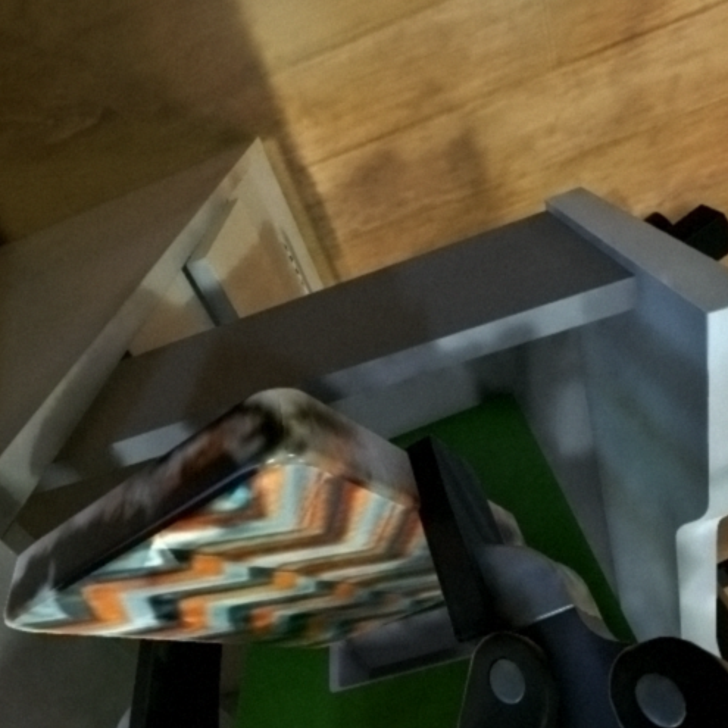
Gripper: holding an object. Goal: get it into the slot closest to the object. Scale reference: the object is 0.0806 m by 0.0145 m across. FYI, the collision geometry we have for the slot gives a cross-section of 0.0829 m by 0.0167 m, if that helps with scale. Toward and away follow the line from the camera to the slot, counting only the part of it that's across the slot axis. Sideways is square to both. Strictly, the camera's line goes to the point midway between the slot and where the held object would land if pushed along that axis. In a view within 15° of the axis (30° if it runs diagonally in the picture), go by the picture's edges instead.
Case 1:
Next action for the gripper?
Swing the object's back end 19 deg to the right and 12 deg further from the camera, pivoting on its leading end. Shift the object 1.4 mm to the left. Then guide it straight in.
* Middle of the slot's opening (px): [444, 633]
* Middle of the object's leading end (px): [414, 585]
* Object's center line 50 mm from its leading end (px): [314, 561]
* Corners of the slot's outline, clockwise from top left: [338, 638], [554, 576], [575, 627], [338, 688]
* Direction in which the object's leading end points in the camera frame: [0.60, 0.46, 0.65]
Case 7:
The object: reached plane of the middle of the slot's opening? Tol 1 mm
No
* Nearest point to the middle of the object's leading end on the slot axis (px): [412, 590]
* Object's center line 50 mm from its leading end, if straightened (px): [342, 489]
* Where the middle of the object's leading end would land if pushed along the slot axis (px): [446, 628]
